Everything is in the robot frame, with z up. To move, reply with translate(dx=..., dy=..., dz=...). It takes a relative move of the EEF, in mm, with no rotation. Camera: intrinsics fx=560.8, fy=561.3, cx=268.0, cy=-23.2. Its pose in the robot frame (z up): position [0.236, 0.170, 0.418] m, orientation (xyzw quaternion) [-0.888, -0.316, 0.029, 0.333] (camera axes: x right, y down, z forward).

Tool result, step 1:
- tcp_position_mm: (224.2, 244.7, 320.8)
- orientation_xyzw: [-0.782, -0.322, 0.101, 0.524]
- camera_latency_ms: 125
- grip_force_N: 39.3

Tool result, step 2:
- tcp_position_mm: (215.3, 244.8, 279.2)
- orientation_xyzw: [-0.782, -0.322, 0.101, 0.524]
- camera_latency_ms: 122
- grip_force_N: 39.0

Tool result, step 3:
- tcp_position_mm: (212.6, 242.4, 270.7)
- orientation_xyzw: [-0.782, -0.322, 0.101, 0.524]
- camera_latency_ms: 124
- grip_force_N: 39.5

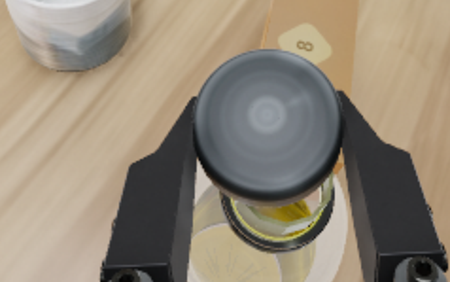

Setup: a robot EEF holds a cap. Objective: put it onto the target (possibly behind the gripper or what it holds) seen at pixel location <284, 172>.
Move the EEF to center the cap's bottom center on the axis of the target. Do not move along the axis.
translate(dx=8.1, dy=10.0, dz=0.0)
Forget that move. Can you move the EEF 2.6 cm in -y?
translate(dx=0.0, dy=-26.0, dz=0.0)
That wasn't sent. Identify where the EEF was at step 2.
(215.3, 244.8, 279.2)
